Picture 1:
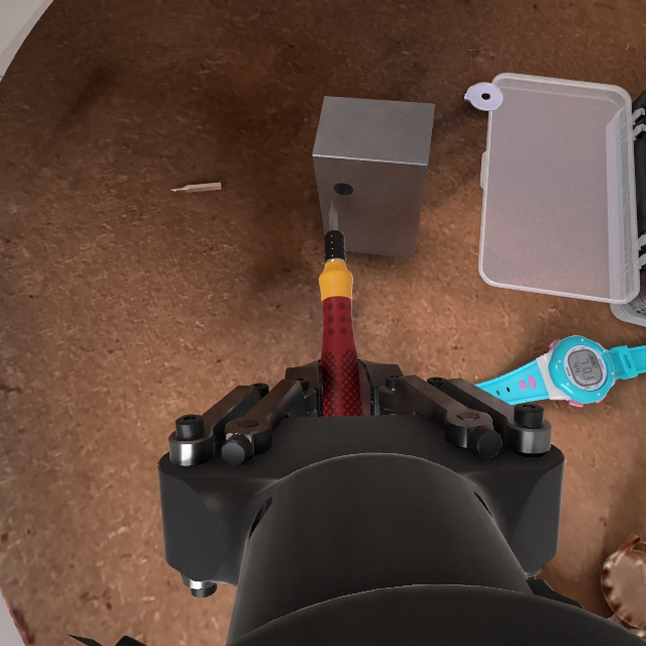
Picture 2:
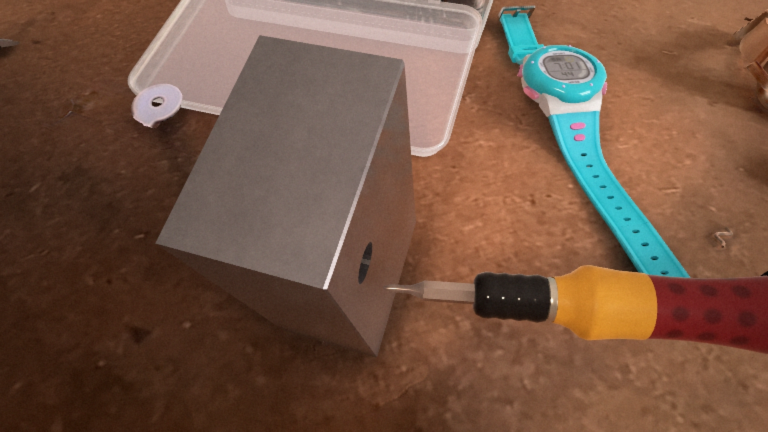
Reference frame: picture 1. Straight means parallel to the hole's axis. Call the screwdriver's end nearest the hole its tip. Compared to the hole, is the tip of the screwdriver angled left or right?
Left.

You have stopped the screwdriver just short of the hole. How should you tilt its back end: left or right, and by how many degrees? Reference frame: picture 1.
Left, 11°

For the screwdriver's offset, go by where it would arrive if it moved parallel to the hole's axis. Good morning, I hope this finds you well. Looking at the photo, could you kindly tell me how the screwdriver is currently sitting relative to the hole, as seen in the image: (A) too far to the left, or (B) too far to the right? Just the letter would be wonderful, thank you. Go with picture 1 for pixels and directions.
A

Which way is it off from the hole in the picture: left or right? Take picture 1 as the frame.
Left
